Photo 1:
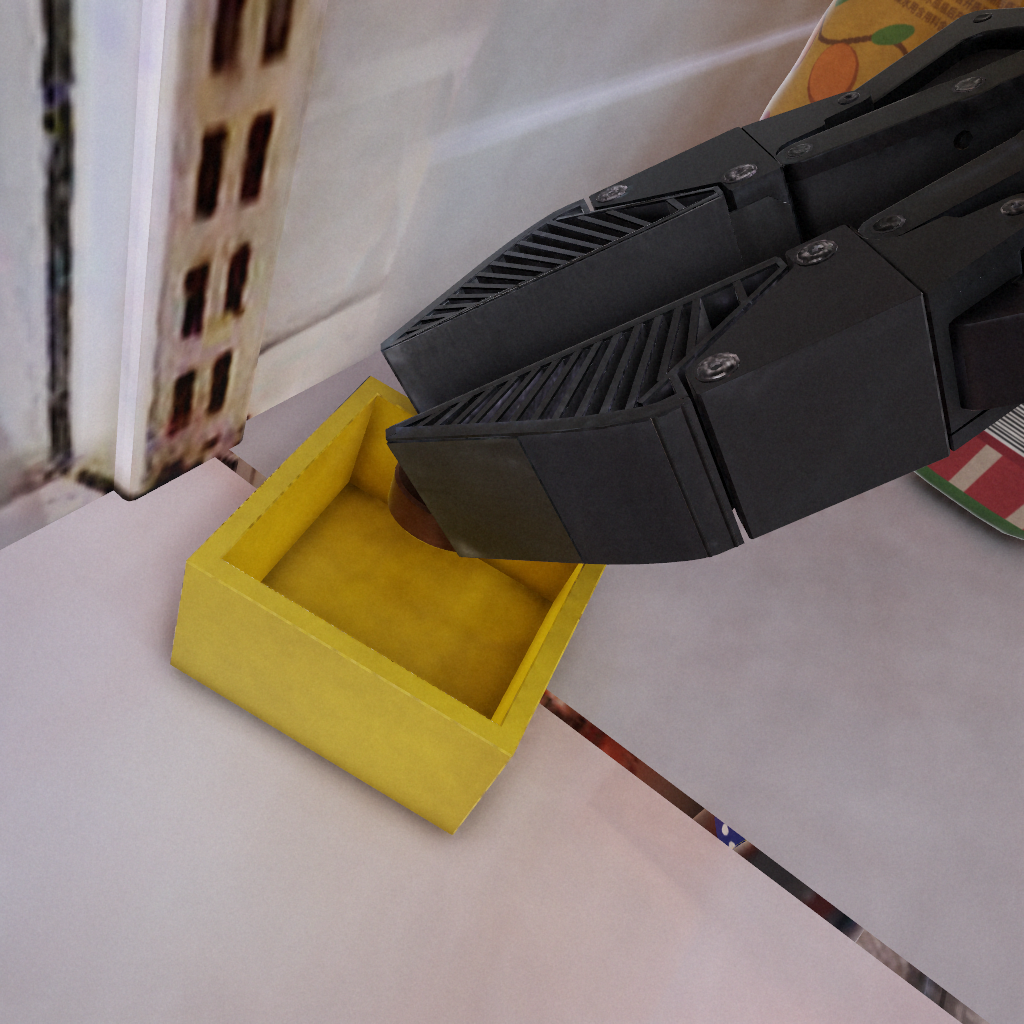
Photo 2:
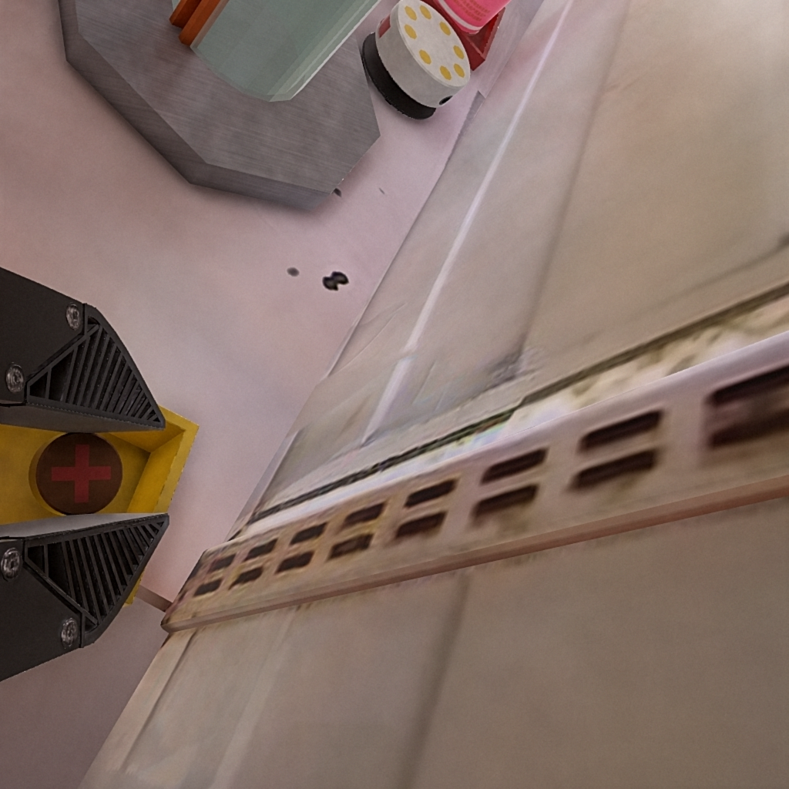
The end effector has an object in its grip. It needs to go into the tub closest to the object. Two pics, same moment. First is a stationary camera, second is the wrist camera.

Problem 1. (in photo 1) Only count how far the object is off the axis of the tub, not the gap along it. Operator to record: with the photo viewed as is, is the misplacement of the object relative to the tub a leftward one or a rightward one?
Rightward
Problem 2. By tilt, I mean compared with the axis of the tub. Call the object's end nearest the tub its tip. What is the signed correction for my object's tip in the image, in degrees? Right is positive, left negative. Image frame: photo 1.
-6°
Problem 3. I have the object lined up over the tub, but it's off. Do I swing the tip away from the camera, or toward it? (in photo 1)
Away from the camera.
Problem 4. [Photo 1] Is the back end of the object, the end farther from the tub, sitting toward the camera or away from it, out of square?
Away from it
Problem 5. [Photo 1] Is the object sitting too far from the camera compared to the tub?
Yes
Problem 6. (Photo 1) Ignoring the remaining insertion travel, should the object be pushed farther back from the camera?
No.
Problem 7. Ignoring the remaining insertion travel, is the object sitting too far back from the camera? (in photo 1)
Yes.
